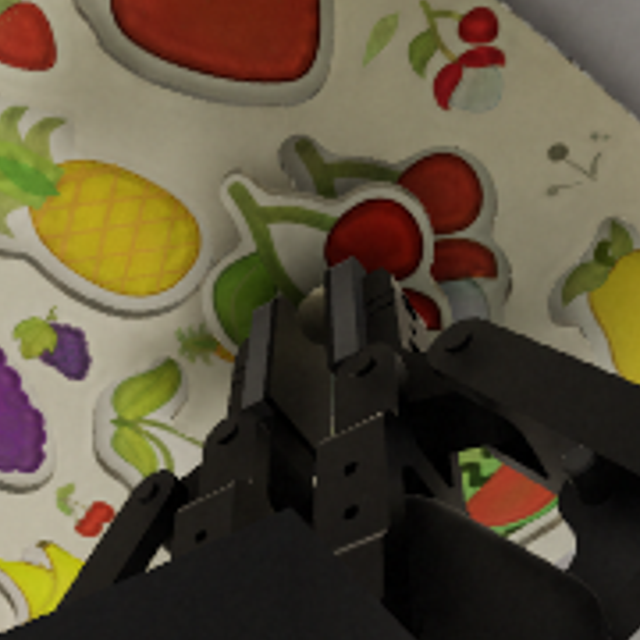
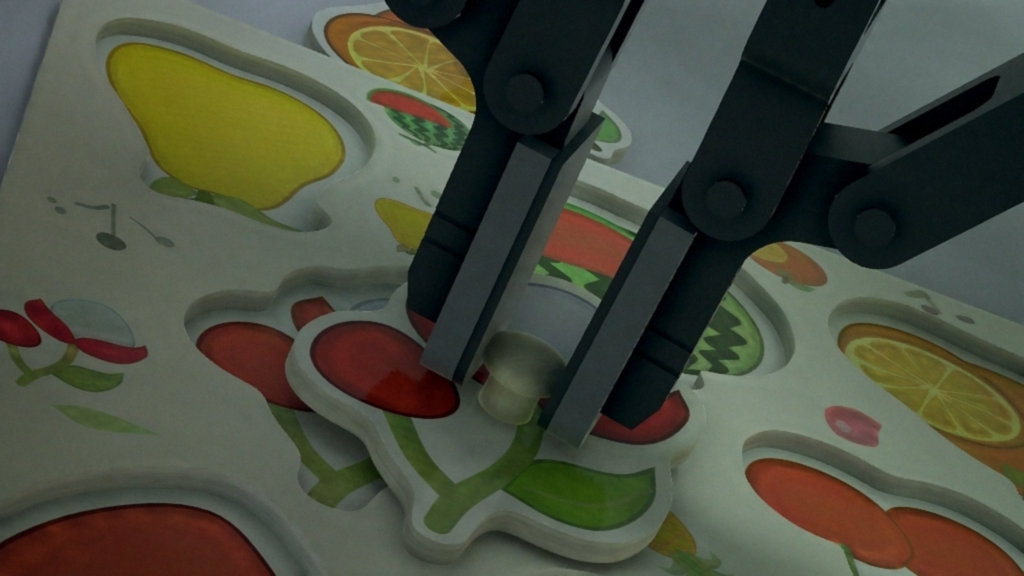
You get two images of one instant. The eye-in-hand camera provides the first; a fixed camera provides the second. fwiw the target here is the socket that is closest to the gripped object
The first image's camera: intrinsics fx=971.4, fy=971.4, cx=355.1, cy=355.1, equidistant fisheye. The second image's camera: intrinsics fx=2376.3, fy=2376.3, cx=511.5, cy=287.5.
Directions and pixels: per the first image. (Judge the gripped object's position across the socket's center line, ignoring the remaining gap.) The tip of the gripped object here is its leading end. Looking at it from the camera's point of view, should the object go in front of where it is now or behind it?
front

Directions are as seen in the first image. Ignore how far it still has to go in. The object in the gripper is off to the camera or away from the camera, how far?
Away from the camera, 5.8 mm.

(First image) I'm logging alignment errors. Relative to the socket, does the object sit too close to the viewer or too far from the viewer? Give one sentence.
It sits too far from the viewer.

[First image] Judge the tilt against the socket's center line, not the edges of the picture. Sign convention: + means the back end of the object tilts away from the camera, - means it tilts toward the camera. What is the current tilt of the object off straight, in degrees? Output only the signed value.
-3.6

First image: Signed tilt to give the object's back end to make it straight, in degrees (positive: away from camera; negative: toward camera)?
+3.6°

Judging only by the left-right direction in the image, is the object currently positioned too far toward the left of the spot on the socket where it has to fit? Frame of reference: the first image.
Yes

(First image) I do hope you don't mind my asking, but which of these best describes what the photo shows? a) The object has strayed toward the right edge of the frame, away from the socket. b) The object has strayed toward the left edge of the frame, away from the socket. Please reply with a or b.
b

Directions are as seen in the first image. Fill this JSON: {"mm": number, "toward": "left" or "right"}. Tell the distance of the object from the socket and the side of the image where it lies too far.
{"mm": 14.1, "toward": "left"}

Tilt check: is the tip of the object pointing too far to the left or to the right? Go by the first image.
right

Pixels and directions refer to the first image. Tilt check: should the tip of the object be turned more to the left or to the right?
left

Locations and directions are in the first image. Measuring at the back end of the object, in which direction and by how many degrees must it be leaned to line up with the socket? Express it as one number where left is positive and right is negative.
-2.1°
